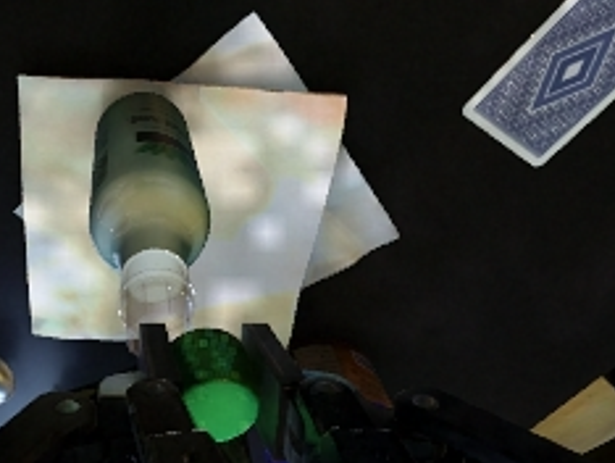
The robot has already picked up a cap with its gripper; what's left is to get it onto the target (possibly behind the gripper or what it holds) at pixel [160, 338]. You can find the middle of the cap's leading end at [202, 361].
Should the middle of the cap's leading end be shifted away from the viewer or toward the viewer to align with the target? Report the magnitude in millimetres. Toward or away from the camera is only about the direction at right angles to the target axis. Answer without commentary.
2.7 mm toward
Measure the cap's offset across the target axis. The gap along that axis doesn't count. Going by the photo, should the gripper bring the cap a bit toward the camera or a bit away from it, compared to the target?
A bit toward the camera, 2.7 mm.
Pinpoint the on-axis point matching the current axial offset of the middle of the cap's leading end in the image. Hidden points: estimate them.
[162, 359]
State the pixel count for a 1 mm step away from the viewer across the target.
2.5
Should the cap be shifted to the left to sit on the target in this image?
Yes
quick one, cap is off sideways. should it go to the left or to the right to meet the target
to the left
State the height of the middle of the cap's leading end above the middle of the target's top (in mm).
8.7
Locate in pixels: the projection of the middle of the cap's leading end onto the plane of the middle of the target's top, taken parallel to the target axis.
[198, 341]
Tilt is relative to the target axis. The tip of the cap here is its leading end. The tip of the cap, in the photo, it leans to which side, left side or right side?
left
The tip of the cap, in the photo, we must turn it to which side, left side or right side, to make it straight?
right
